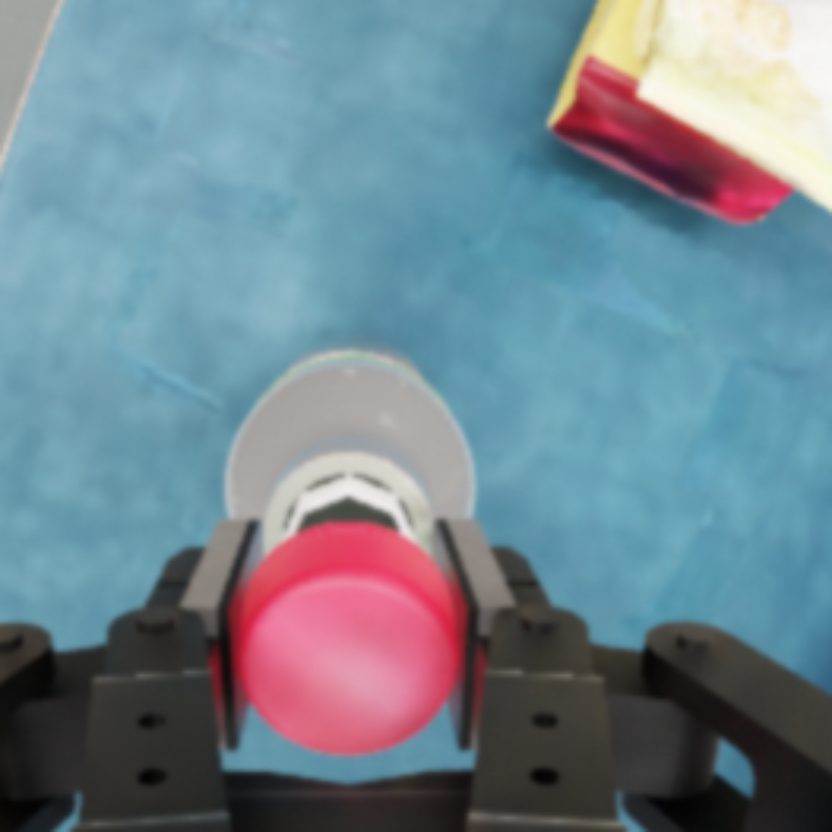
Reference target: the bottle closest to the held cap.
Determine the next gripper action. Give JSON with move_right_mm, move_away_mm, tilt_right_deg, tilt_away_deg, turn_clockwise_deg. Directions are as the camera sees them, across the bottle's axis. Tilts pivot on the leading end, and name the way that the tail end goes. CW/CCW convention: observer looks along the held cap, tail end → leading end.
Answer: {"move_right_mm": -0.3, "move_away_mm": -0.6, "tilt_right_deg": -1, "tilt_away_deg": -8, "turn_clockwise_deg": 0}
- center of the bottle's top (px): [347, 556]
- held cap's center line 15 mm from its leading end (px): [348, 668]
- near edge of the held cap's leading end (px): [351, 520]
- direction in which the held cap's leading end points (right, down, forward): [0.00, -0.34, 0.94]
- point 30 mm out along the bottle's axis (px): [346, 609]
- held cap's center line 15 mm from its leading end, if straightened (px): [346, 654]
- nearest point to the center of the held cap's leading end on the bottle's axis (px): [346, 614]
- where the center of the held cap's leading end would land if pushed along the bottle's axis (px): [349, 560]
